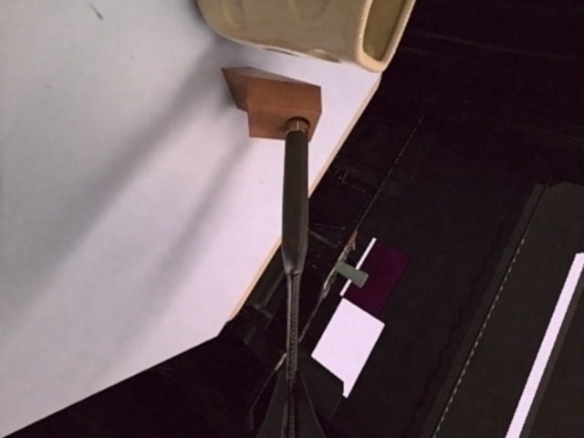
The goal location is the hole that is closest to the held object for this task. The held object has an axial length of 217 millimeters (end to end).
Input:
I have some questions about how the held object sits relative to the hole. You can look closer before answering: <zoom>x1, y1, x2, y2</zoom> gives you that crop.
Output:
<zoom>220, 100, 350, 230</zoom>
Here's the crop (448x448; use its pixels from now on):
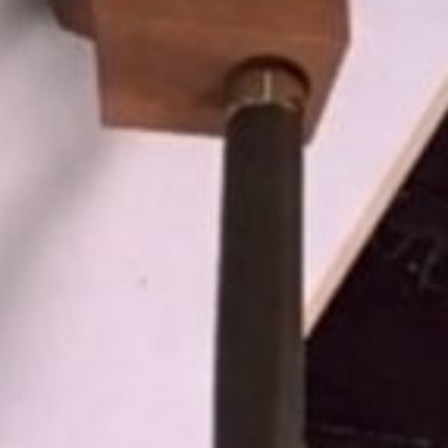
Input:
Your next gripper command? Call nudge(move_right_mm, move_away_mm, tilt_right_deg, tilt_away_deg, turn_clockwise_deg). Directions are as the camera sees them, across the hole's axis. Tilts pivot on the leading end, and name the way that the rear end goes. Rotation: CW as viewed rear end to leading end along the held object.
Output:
nudge(0.2, -0.1, 0, -2, 0)
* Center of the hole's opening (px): x=266, y=88
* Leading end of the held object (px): x=265, y=92
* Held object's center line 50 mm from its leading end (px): x=266, y=293
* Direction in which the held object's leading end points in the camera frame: [0.00, -0.98, 0.21]
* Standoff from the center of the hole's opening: 1 mm
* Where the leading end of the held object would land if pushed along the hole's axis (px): x=265, y=88
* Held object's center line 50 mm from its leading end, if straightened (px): x=267, y=290
